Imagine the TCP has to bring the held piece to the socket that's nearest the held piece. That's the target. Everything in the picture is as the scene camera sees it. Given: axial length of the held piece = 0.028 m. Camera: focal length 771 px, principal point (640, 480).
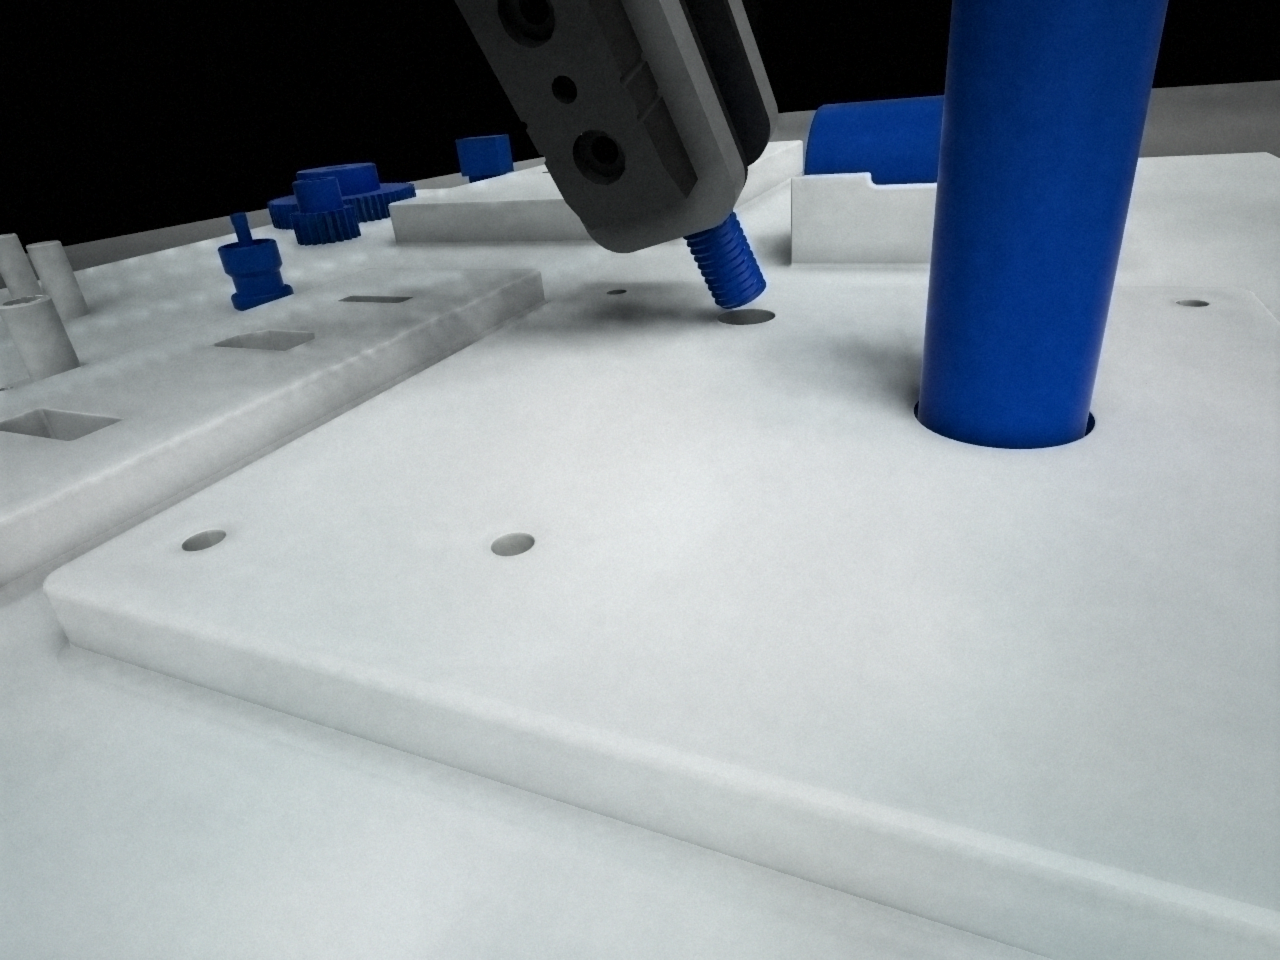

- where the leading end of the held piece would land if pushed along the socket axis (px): (741, 320)
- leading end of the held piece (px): (741, 293)
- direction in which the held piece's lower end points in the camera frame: [0.46, 0.70, 0.55]
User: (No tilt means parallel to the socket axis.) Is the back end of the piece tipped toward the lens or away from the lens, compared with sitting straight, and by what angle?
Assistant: Toward the lens, 13°
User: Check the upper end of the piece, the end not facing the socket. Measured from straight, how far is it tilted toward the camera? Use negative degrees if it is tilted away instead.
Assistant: 13°
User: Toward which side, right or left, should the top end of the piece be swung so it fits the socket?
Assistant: right
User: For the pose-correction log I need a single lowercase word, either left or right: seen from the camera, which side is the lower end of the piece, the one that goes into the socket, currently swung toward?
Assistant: right
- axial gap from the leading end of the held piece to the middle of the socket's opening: 4 mm
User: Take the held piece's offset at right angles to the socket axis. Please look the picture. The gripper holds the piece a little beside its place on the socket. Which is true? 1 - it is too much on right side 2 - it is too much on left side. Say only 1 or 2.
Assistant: 2
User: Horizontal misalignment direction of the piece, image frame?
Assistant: left
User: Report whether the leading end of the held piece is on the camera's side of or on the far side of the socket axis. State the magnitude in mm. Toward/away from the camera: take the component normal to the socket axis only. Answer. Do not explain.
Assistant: camera's side, 2 mm
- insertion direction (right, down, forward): [0.09, 0.89, 0.46]
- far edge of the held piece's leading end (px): (738, 282)
